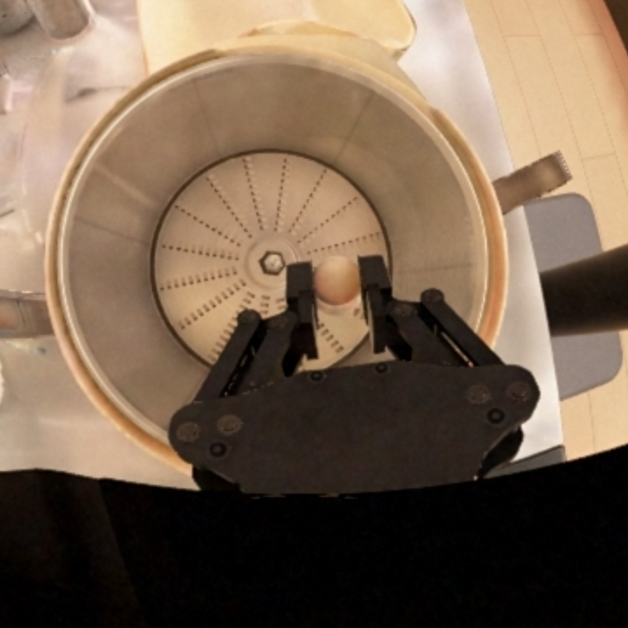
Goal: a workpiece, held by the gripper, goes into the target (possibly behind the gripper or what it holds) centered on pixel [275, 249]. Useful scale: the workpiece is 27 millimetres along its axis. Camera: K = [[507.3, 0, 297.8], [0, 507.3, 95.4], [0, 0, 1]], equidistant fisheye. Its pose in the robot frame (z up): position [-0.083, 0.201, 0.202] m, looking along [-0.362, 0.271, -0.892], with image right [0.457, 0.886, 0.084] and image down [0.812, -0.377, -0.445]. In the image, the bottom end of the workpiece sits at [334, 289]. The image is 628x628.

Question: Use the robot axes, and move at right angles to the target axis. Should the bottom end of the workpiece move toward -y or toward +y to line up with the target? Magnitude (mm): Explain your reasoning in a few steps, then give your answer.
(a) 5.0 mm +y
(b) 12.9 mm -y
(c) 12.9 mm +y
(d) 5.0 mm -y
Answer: Move to the right ≈ -22.9 mm, along [0.46, 0.89, 0.00]
Move toward the bottom of the picture ≈ -16.2 mm, along [0.89, -0.46, 0.00]
y: -22.9 × 0.89 + -16.2 × -0.46 = -12.9 mm
Answer: b
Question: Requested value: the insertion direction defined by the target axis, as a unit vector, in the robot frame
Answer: [0.00, 0.00, -1.00]
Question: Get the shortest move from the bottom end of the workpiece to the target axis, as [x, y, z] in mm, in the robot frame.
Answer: [-24.9, -12.9, 0.0]
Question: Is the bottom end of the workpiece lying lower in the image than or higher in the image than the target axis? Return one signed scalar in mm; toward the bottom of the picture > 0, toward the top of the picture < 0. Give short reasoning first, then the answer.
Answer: Bottom at [334, 289], target at [275, 249]
Gap along the axis ≈ 1.9 mm
Pushed straight in, it lands at [333, 289]
Its miss has a component of 40.0 px toward the bottom of the picture
Scale that way ≈ 2.47 px/mm
Offset = 40.0 / 2.47 = 16.2 mm
Answer: +16.2
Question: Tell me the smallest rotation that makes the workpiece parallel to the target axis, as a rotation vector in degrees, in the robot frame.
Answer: [-5, 5, 0]
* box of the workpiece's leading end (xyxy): [306, 262, 362, 317]
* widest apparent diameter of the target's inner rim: 423 px
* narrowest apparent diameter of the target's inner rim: 408 px
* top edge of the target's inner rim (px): [279, 56]
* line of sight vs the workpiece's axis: 7 degrees
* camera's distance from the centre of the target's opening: 20.4 cm
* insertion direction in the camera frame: [-0.08, 0.44, 0.89]
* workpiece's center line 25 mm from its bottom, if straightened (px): [345, 283]
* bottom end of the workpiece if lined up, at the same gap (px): [276, 248]
